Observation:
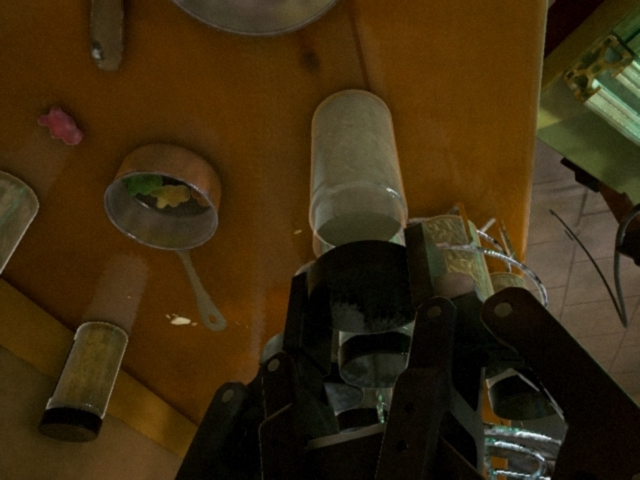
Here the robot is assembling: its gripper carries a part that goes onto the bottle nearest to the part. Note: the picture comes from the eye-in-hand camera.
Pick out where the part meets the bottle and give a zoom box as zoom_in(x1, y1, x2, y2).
zoom_in(280, 140, 520, 380)
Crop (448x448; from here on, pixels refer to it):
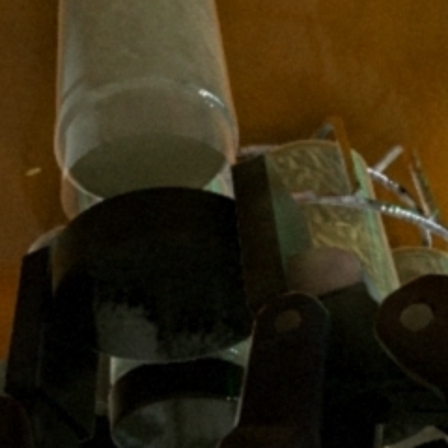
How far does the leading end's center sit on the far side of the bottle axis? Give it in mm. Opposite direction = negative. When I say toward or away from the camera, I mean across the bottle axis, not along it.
-2.8
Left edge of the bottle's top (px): (67, 160)
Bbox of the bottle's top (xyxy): [67, 95, 226, 206]
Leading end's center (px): (161, 257)
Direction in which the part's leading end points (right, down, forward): [-0.01, -0.75, 0.66]
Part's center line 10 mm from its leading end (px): (165, 297)
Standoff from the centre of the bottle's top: 32.3 mm
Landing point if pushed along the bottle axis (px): (152, 145)
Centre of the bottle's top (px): (146, 154)
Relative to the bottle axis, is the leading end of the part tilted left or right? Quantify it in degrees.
1° left
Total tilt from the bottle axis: 1°
